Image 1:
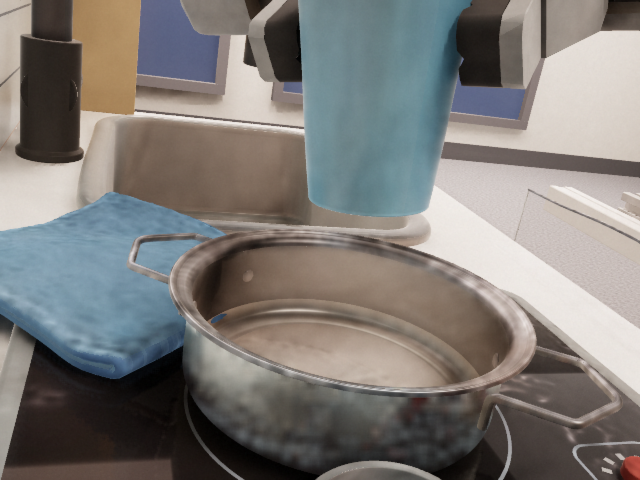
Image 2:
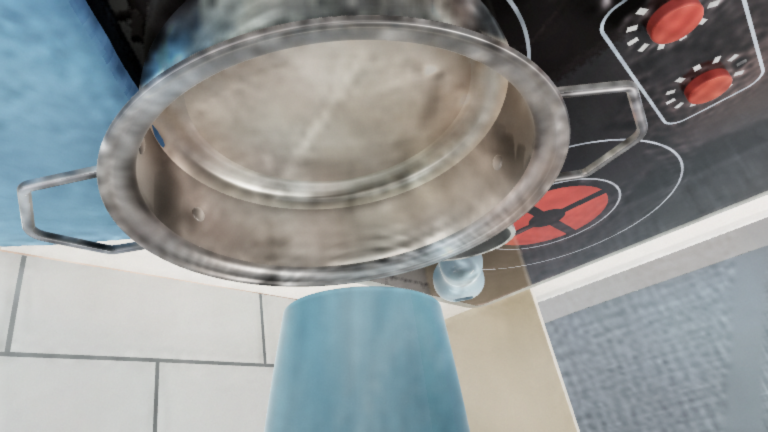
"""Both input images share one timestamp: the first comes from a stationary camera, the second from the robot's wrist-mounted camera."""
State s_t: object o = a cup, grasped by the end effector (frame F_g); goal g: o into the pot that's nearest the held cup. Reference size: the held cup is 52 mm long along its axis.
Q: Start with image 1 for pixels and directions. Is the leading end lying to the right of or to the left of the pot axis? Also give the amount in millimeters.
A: right, 0.6 mm
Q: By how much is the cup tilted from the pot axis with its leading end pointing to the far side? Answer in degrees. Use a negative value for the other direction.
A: -2.0
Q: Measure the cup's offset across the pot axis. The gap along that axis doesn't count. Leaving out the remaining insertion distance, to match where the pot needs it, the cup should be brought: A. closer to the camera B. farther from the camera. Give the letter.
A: B
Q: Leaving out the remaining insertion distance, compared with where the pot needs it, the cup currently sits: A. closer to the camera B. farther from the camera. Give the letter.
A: A
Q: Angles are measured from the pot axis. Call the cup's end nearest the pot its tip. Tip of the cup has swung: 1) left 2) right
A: 2
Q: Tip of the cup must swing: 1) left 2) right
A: 1
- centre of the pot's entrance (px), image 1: (349, 290)
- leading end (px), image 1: (368, 201)
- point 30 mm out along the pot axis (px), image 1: (368, 187)
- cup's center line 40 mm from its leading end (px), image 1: (381, 42)
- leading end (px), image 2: (362, 313)
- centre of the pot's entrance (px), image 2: (342, 200)
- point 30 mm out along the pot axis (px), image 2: (360, 328)
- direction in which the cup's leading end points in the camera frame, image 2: [-0.06, -0.88, 0.48]
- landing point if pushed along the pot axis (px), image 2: (346, 201)
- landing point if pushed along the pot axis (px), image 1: (351, 292)
